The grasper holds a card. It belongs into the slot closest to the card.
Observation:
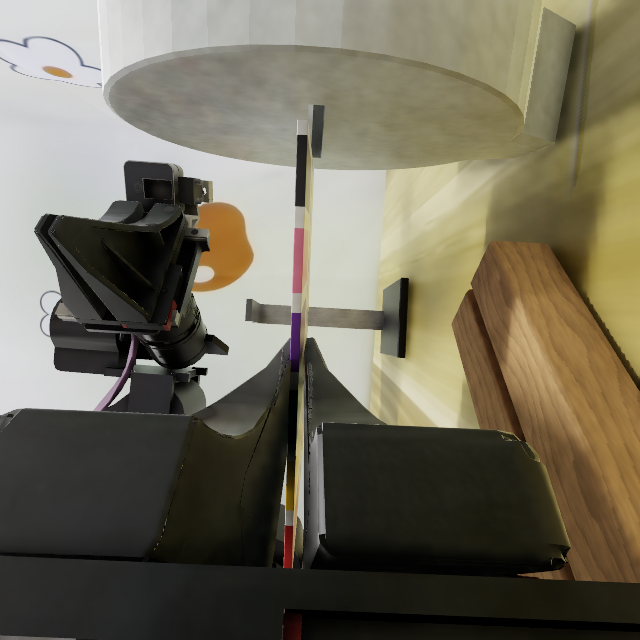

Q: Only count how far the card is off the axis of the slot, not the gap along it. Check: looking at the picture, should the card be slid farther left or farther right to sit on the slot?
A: Farther right
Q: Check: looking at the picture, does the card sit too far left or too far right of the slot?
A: Too far left
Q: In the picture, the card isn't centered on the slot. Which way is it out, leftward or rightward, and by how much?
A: Leftward, 3.0 mm
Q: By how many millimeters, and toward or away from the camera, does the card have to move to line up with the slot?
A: 17.3 mm away from the camera.
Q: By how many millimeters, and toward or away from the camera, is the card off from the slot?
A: 17.3 mm toward the camera.
